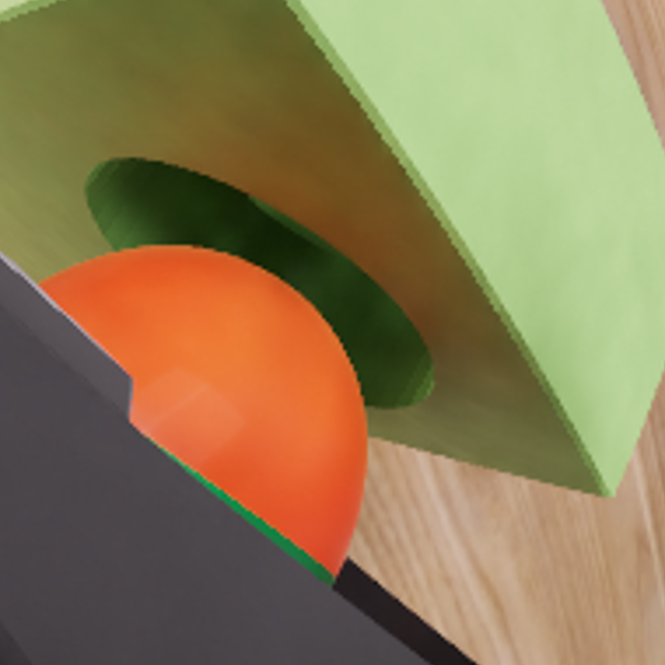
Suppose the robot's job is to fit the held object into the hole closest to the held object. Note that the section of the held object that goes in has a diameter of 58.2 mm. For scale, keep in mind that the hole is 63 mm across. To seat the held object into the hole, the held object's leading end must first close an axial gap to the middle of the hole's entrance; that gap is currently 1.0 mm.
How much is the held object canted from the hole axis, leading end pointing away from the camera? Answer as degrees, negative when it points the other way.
-4
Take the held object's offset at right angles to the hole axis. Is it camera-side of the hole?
Yes.
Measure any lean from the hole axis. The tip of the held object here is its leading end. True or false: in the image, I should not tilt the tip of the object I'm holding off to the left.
False
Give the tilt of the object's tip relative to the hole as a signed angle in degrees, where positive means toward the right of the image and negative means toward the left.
+2°
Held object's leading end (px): x=277, y=289
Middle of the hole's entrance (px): x=251, y=295
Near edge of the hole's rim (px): x=296, y=220
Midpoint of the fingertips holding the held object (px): x=128, y=422
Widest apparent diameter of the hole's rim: 404 px
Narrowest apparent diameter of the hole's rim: 143 px
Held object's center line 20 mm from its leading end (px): x=195, y=403
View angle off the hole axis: 70 deg
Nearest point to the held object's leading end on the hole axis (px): x=247, y=301
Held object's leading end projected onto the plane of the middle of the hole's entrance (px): x=281, y=283
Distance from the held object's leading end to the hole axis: 11.7 mm
